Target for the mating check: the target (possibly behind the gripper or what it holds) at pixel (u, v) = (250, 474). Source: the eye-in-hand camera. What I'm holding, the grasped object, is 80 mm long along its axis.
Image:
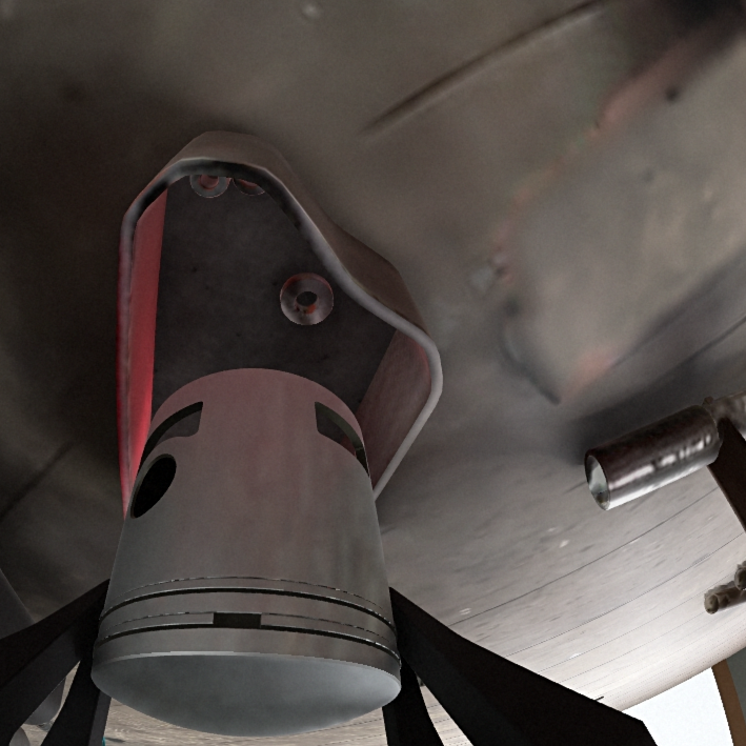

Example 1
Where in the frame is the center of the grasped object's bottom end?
(255, 457)

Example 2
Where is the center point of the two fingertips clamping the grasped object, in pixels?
(248, 605)

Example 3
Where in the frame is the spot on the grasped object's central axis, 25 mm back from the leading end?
(252, 524)

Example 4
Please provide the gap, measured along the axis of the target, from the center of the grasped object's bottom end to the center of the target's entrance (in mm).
2.7

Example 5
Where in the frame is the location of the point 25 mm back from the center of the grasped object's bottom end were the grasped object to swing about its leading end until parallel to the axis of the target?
(253, 524)

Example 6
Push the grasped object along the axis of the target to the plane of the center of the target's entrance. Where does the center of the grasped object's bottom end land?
(255, 451)

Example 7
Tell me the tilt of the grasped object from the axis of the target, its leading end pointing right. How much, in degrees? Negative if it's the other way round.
+1

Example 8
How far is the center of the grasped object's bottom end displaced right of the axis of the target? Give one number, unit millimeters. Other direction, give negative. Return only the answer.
+1.2

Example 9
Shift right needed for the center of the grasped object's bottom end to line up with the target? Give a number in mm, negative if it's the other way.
-1.2

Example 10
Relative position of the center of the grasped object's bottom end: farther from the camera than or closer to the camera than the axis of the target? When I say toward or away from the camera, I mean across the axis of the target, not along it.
Closer

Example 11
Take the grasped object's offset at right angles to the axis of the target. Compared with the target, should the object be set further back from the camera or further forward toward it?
Further back
